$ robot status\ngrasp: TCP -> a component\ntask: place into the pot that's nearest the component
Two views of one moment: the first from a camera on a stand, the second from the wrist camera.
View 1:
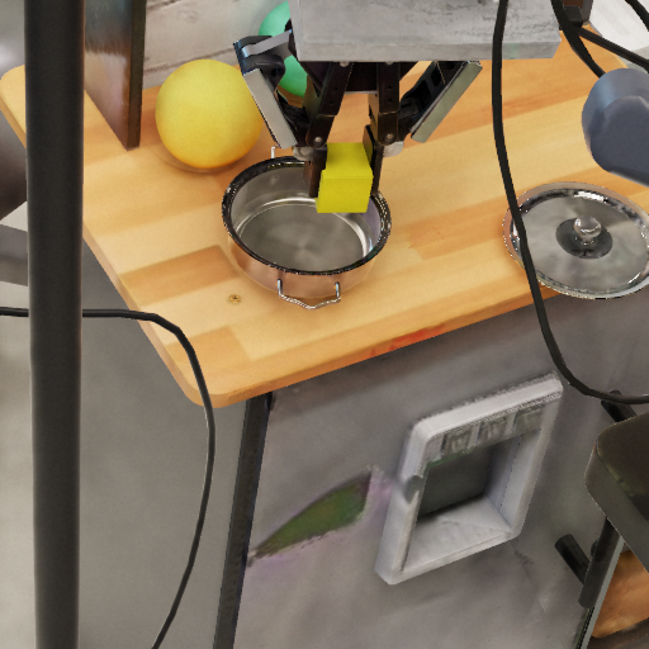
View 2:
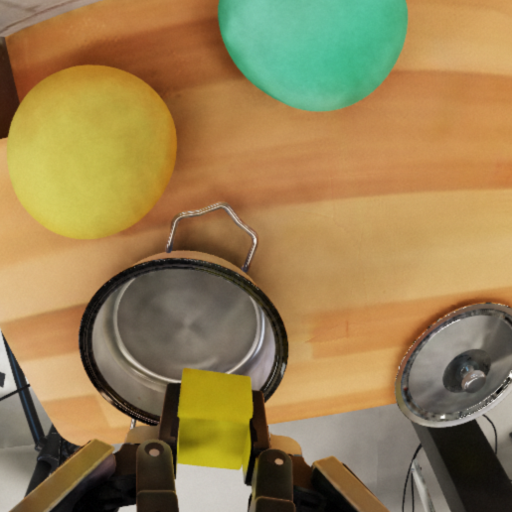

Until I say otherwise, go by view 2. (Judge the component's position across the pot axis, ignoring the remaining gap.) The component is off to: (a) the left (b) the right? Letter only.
b
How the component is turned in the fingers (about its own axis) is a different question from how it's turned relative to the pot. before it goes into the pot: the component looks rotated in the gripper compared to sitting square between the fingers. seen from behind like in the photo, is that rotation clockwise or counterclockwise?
clockwise
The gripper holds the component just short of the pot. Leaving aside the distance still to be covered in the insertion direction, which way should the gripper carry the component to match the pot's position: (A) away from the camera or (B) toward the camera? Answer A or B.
B
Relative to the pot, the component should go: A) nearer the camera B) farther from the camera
A
